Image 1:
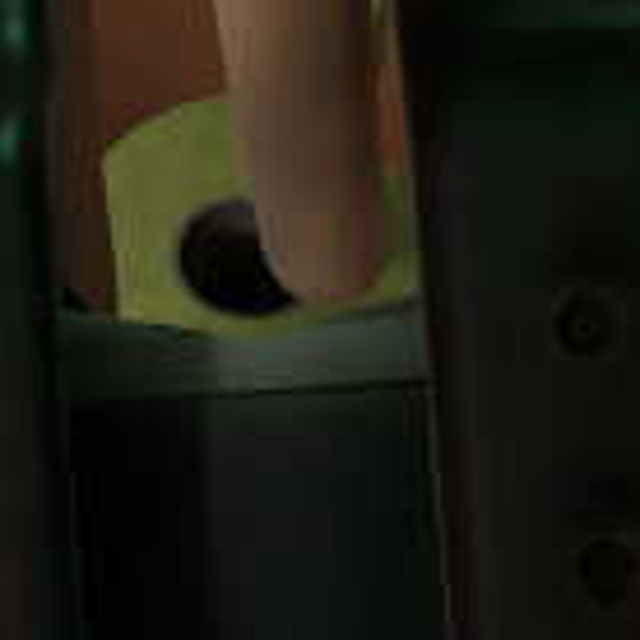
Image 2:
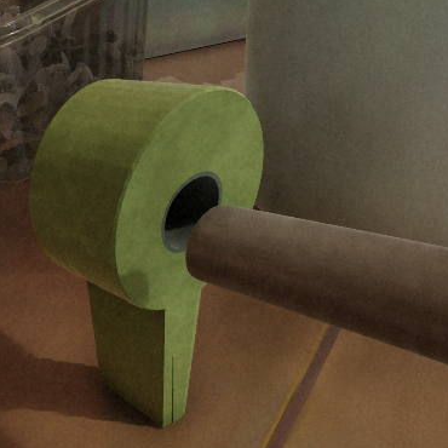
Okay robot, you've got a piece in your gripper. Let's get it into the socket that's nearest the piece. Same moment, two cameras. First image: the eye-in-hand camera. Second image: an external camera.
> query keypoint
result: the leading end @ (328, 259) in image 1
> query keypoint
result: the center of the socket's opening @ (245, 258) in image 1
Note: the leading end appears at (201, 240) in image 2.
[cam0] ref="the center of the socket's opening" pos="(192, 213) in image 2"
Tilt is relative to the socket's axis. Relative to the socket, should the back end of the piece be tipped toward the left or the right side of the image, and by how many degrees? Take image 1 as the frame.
Toward the right side, 4.2 degrees
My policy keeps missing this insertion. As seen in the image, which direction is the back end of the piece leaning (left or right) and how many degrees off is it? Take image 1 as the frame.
Left, 4.2 degrees
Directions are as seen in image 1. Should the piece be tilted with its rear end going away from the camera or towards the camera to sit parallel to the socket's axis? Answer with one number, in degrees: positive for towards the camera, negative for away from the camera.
-0.4
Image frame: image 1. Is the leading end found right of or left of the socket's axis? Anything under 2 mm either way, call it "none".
right
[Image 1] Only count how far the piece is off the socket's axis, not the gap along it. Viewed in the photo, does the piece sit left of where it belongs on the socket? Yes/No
No
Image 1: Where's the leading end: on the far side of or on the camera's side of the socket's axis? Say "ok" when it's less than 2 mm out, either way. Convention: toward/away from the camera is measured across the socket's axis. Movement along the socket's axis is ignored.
camera's side
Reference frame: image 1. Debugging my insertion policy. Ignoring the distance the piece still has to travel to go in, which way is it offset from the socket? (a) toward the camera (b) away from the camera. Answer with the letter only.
a
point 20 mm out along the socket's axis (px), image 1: (242, 184)
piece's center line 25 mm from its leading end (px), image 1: (312, 163)
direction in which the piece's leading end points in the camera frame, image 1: [0.06, 0.46, 0.88]
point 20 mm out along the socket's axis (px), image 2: (290, 243)
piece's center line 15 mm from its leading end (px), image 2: (288, 263)
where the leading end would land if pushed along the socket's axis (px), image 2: (155, 224)
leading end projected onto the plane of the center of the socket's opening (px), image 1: (327, 295)
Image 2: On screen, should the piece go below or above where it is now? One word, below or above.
above
